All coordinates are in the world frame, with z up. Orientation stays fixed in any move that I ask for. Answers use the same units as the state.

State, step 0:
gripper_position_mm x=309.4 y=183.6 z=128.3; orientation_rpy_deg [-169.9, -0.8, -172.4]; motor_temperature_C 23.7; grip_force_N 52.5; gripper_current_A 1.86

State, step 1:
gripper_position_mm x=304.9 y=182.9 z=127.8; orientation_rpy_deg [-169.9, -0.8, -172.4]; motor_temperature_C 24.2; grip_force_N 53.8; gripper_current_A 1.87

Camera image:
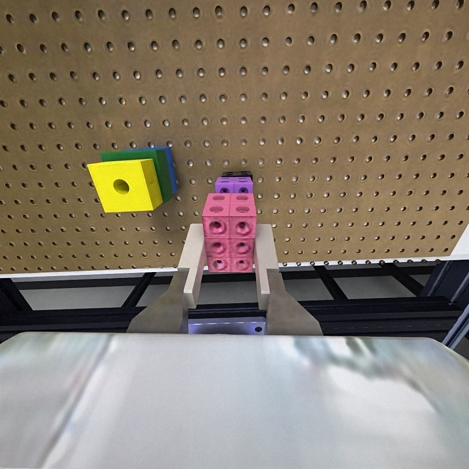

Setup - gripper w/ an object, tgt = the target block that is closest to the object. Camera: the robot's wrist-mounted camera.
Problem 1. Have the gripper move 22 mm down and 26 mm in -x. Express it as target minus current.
x=-26.0 y=0.0 z=-22.0
